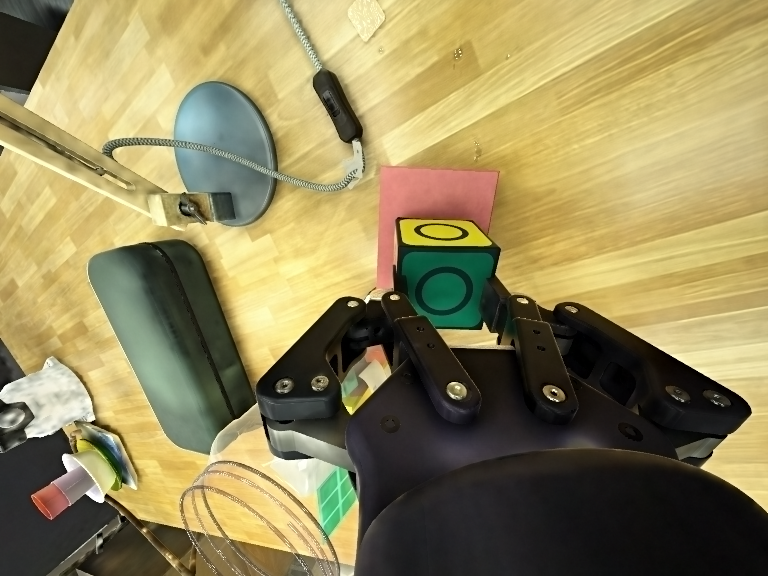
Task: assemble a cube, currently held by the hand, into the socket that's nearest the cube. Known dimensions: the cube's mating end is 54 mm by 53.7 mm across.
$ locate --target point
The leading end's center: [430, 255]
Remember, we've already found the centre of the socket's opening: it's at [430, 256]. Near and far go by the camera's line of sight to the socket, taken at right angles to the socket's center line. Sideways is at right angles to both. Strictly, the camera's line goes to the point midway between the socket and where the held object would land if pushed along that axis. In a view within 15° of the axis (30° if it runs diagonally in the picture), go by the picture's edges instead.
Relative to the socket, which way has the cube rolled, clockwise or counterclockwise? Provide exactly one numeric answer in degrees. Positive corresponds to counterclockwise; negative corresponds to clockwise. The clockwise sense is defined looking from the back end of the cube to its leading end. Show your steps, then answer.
Across its leading end, its midline runs from [393, 254] to [467, 255]
Matched to the socket, that would run from [393, 253] to [467, 256]
So it's rolled about 1° counterclockwise
Answer: 1

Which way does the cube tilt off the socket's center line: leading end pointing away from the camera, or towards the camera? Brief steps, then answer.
If it were straight, the cube would be seen about 16° from end-on
It's seen about 24° from end-on
Its back end leans 24 - 16 = 8° away from the camera, so its leading end points towards the camera
Answer: towards

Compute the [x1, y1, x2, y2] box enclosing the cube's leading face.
[392, 217, 473, 287]

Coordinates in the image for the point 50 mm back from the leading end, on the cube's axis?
[442, 288]

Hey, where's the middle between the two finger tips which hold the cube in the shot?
[438, 278]

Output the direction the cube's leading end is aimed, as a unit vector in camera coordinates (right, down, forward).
[0.01, -0.48, 0.88]

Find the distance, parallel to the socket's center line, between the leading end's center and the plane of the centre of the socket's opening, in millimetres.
Can't tell exactly from this far: about 0 to 18 mm. A closer look would settle it.

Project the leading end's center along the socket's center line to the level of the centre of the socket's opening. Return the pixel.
[429, 253]

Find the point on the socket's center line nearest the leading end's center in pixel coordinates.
[431, 258]

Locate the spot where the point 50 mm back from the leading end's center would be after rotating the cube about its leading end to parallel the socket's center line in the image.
[438, 277]
